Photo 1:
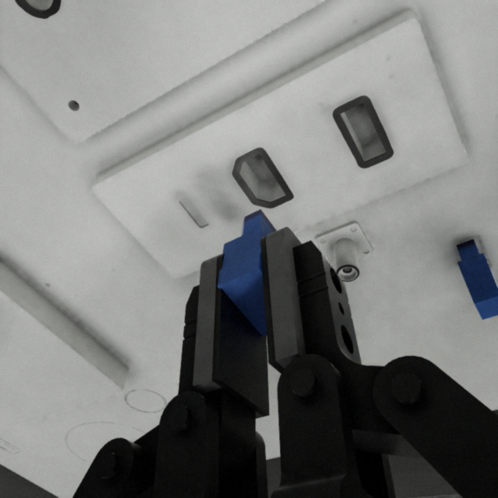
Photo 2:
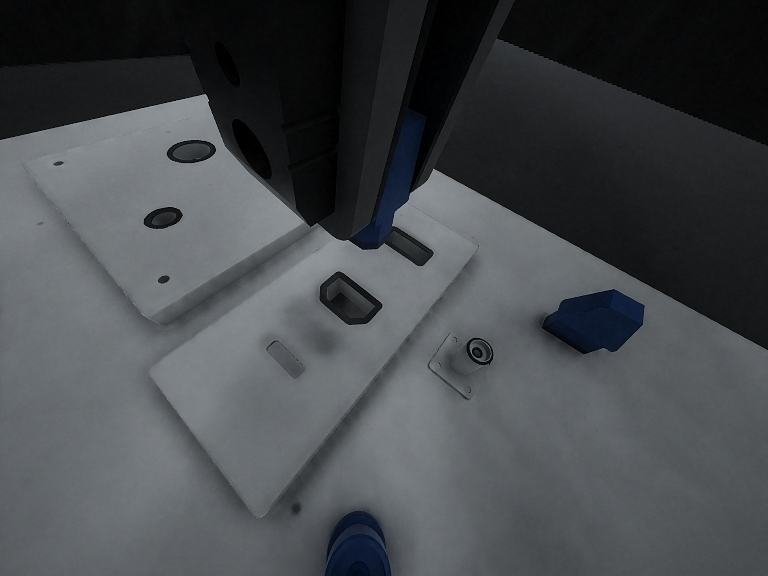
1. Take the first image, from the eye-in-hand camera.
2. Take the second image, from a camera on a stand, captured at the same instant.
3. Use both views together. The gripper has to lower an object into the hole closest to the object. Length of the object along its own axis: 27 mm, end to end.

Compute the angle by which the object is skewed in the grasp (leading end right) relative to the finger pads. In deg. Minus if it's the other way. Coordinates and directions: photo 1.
0
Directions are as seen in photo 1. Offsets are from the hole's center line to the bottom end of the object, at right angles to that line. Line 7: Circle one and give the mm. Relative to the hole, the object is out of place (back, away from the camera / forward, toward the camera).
Forward, toward the camera, 2.6 mm
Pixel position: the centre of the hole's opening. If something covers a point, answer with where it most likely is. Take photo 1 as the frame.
(260, 181)
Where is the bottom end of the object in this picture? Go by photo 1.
(265, 236)
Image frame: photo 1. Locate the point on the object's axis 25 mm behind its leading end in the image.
(261, 299)
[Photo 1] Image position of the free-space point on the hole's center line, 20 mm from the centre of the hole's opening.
(257, 218)
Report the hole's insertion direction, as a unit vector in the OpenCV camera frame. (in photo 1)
[0.07, -0.66, 0.75]
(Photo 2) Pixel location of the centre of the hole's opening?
(347, 299)
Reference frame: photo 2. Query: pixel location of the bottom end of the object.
(353, 228)
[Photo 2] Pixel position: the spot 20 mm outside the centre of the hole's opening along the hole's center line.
(346, 265)
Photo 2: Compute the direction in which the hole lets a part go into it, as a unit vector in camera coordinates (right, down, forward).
[-0.11, 0.52, 0.84]
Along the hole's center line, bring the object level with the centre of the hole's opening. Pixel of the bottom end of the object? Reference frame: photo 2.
(353, 291)
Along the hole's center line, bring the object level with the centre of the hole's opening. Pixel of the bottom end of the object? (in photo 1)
(269, 175)
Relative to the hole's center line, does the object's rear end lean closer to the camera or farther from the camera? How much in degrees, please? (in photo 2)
farther, 1°
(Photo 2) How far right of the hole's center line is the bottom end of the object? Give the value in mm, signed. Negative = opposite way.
2.1
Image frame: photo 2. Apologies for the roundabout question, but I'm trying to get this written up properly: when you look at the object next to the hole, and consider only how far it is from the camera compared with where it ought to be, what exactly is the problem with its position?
It's too far from the camera
